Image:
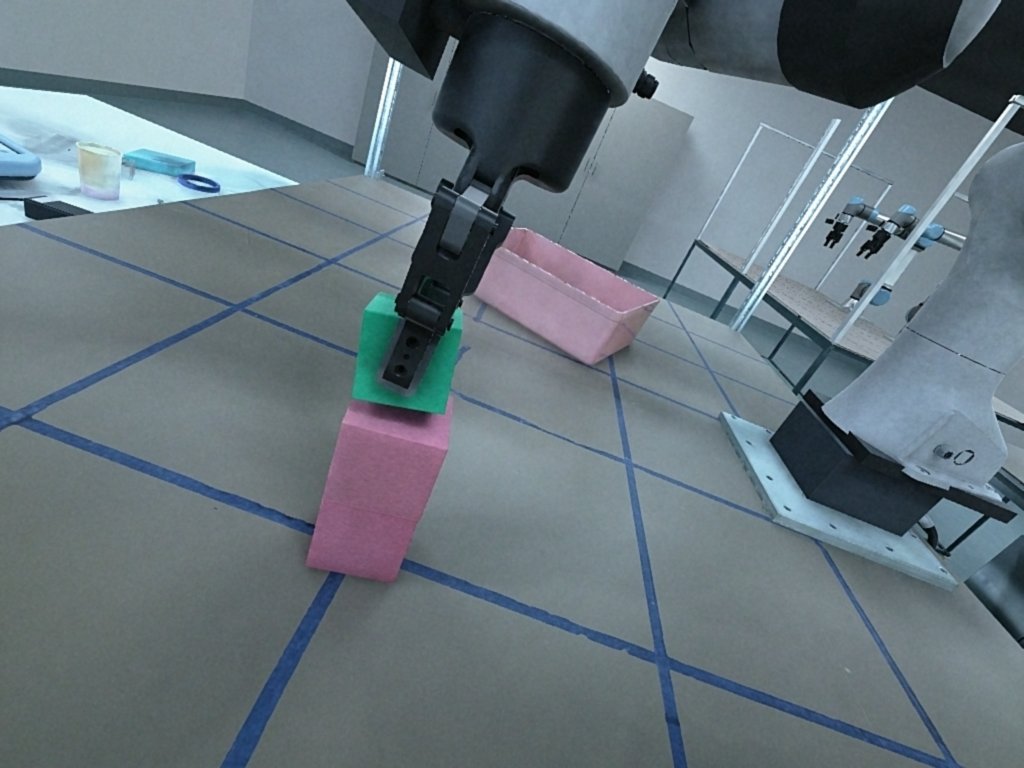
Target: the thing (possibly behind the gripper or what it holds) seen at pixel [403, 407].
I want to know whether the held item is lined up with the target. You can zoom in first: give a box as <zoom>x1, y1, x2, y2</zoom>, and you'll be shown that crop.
<zoom>260, 300, 490, 530</zoom>
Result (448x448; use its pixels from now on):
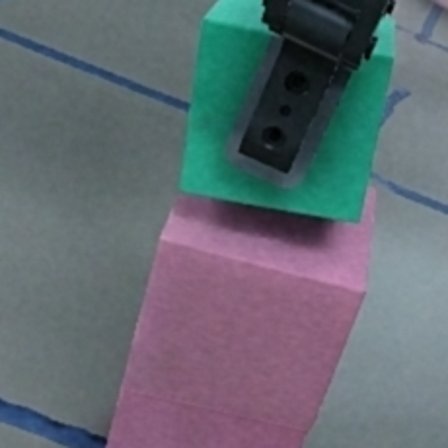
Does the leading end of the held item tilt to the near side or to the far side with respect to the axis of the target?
Near side
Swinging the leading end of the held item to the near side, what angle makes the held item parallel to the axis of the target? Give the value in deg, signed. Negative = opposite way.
-9.0
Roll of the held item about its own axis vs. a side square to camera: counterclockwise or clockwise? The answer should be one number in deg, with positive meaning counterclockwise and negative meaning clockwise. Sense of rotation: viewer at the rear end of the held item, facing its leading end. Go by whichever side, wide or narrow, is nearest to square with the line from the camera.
-2.7
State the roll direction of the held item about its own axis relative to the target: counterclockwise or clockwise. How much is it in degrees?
0.6° clockwise
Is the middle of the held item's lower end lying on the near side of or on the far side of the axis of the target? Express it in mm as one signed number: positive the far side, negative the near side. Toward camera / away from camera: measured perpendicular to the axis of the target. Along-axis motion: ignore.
+0.4
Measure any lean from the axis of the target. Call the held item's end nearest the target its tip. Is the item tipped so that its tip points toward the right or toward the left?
Its tip points toward the right.
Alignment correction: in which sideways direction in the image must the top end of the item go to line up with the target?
Right
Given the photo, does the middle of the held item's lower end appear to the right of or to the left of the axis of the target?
Left
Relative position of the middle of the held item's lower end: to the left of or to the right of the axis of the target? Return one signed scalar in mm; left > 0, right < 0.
+2.9
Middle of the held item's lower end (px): (280, 177)
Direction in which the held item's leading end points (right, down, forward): [-0.23, 0.91, 0.33]
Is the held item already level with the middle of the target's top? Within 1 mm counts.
No
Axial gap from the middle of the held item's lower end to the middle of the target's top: 10.8 mm
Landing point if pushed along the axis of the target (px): (270, 206)
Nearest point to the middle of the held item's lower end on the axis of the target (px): (289, 180)
